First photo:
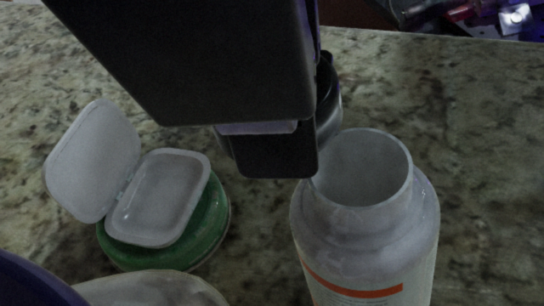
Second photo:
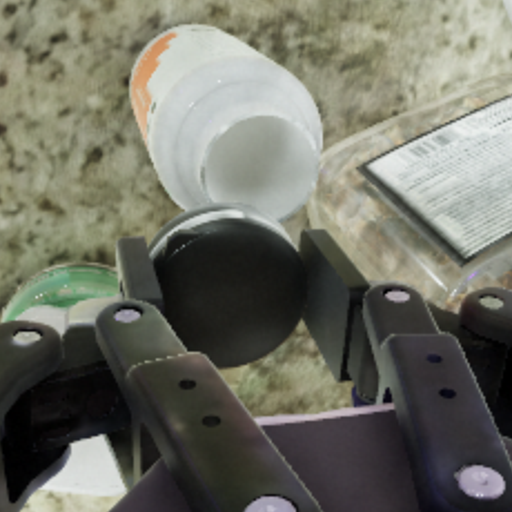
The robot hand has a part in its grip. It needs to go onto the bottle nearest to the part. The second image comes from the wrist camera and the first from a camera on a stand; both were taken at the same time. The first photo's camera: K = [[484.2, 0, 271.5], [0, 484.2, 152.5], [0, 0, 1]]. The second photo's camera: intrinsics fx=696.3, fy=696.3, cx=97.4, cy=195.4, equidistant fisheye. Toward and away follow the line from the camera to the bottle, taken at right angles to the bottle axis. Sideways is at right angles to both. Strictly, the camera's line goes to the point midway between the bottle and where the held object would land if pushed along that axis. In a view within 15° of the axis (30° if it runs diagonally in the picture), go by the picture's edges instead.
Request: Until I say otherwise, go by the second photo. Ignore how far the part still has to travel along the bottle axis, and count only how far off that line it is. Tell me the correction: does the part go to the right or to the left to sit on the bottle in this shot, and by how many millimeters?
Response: To the right, 22 millimeters
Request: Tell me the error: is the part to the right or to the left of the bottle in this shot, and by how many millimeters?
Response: To the left, 22 millimeters
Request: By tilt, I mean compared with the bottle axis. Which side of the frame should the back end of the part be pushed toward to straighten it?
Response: Right
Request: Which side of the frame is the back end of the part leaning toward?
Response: Left
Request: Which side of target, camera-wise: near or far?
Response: Far.
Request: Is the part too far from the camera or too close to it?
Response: Too far from the camera, by 14 mm.
